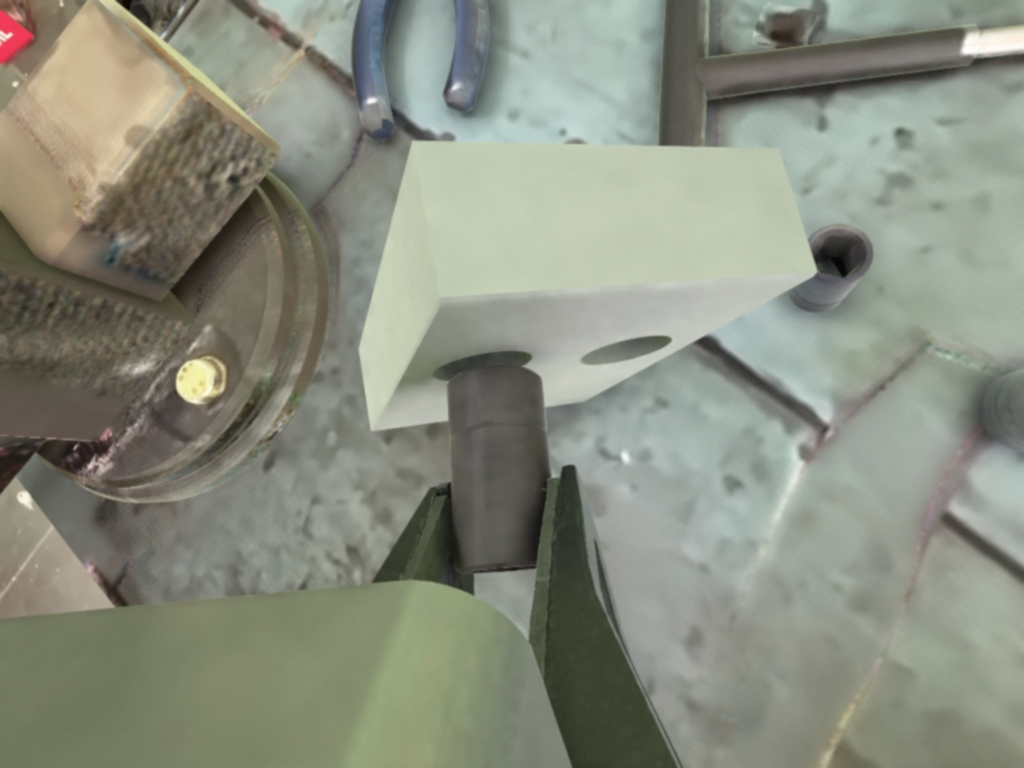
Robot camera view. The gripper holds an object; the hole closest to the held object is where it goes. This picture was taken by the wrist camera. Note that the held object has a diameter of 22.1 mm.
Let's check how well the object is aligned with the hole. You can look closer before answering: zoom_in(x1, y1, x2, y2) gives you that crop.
zoom_in(330, 310, 640, 620)
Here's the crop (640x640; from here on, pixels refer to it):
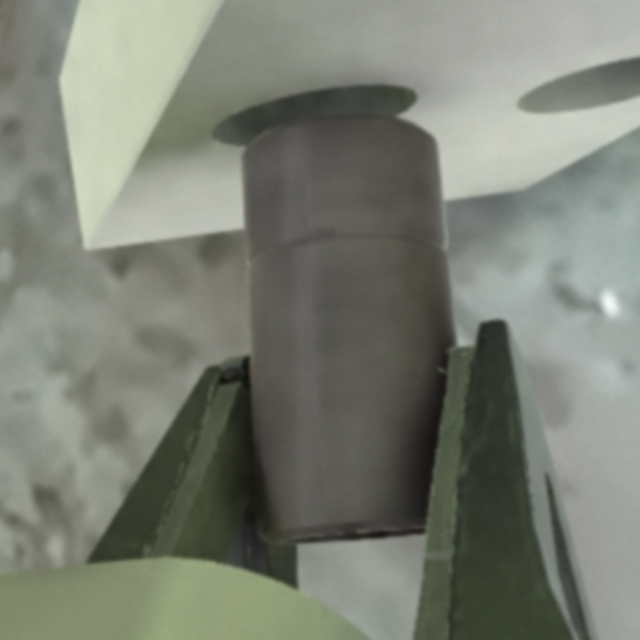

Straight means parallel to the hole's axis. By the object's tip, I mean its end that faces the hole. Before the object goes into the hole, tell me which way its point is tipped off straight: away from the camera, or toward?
Away

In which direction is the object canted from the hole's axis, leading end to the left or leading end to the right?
Right

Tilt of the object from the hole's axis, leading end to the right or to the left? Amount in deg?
6.5° right

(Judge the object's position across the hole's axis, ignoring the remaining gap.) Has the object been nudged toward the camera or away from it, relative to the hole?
Toward it
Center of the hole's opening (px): (315,117)
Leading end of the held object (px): (339,145)
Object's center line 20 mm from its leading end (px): (351,319)
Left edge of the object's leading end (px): (241,153)
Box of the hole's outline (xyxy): [211, 84, 418, 146]
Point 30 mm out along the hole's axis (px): (364,376)
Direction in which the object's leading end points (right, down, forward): [-0.08, -0.94, 0.33]
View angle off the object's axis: 70.4°
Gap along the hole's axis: 4.3 mm
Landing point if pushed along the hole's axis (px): (332,109)
